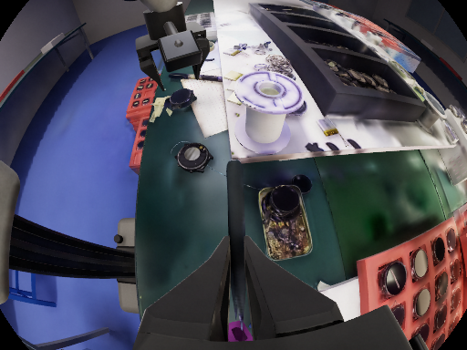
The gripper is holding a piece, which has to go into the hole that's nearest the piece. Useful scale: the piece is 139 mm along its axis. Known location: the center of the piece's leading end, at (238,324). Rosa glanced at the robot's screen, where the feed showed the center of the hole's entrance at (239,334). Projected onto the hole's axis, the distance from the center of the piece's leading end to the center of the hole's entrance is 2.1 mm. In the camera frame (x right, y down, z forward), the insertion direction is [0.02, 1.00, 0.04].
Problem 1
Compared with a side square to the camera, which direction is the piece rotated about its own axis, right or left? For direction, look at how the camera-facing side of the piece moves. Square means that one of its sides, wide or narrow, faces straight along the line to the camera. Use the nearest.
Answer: right
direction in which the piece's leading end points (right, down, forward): [0.03, 0.99, 0.17]
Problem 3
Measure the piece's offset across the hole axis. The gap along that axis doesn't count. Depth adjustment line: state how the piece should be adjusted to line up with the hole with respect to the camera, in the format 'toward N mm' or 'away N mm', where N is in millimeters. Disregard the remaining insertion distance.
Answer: toward 9.9 mm
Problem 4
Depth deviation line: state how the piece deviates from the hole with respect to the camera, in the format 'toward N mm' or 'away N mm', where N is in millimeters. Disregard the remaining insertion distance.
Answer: away 9.9 mm
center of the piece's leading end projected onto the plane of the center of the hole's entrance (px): (238,326)
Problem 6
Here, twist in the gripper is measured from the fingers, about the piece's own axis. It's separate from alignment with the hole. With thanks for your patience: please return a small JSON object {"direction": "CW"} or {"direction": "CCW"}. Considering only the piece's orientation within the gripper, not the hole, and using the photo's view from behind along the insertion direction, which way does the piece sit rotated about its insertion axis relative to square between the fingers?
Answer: {"direction": "CCW"}
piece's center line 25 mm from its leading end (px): (238,308)
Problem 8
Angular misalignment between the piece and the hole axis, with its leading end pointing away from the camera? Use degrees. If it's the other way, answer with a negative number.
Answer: 8
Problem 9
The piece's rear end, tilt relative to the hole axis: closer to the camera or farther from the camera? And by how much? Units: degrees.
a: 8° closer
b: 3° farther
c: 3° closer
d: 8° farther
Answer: a
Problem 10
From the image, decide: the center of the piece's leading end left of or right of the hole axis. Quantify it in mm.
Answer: 0.3 mm left
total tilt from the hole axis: 8°
